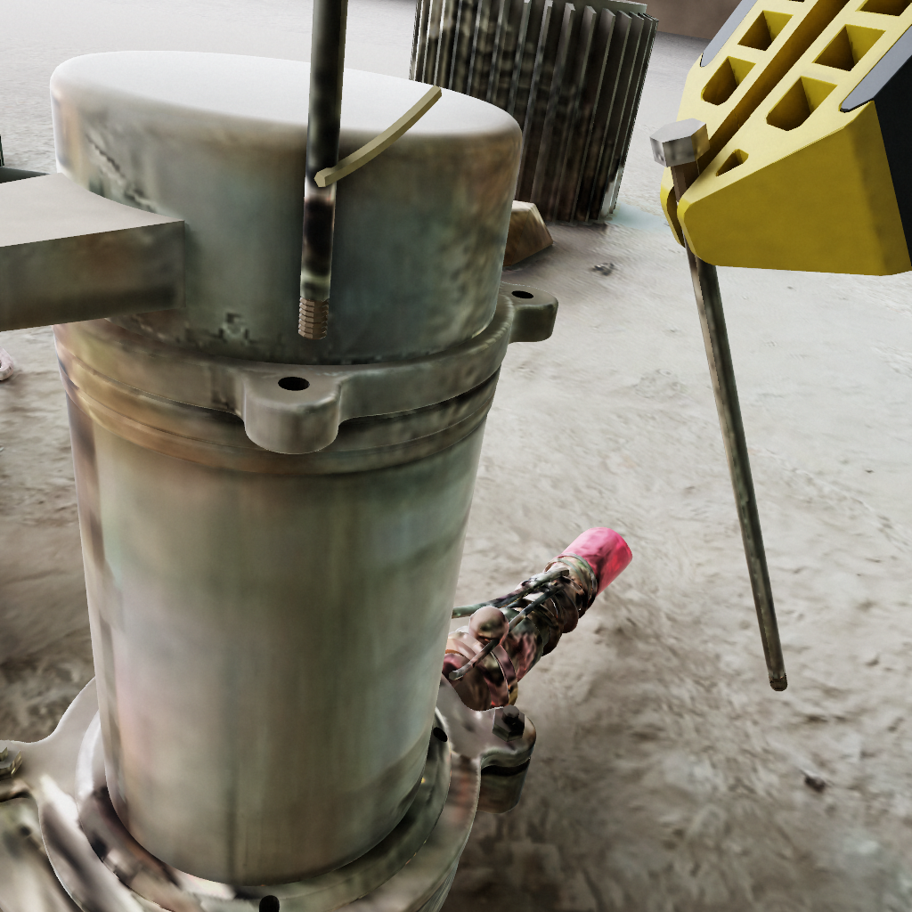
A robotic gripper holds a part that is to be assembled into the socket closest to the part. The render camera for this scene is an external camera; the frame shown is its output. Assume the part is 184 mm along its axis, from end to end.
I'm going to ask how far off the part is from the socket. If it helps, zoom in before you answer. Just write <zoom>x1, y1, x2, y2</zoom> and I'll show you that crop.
<zoom>180, 150, 470, 440</zoom>
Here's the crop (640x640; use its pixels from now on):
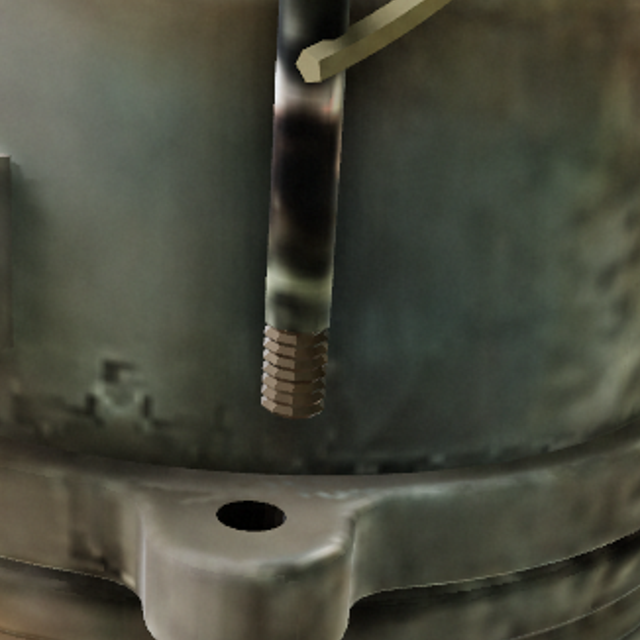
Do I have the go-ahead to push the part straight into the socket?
No. Shift the part 3.0 mm left and 1.2 mm away from the camera. Then guide it straight in.
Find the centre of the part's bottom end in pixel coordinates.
(292, 408)
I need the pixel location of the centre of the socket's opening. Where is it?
(251, 516)
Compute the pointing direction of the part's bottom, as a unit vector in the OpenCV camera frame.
[-0.13, 0.86, 0.50]
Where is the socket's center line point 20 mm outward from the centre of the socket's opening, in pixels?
(261, 294)
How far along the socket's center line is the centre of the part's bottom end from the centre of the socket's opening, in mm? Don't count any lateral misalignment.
10.8 mm
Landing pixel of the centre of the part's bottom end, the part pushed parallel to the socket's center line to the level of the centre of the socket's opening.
(286, 524)
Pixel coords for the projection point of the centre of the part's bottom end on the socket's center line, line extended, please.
(256, 400)
